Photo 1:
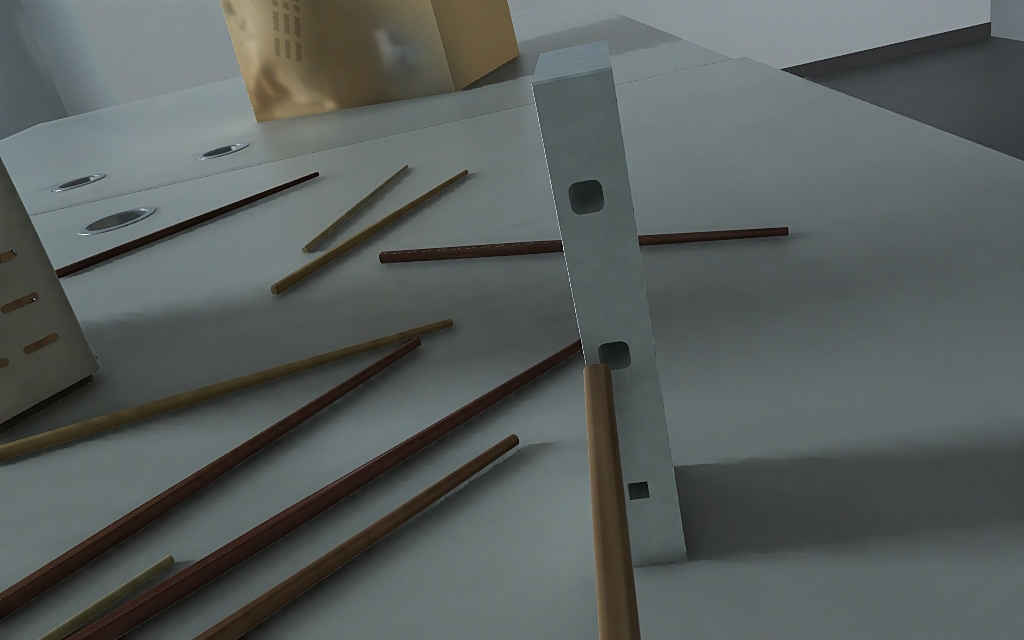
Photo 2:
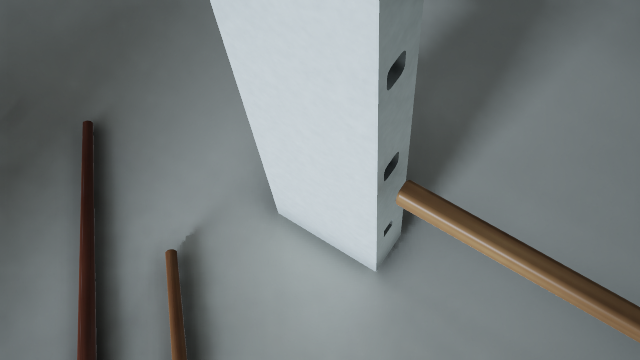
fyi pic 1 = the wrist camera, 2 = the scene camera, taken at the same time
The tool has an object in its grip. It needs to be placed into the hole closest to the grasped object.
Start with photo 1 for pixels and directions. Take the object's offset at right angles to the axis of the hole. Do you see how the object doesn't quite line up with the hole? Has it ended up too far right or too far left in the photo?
It's ended up too far left.
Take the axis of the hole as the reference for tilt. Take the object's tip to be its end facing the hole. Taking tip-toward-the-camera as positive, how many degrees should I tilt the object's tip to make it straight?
-4 degrees
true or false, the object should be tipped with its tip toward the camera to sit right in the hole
false
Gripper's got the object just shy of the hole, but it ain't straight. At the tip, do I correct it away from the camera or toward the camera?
Away
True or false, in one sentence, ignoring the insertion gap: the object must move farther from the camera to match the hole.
False, it must not move farther from the camera.
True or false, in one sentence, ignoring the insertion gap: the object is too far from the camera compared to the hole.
True, it is too far from the camera.
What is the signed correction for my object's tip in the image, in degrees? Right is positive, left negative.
2°
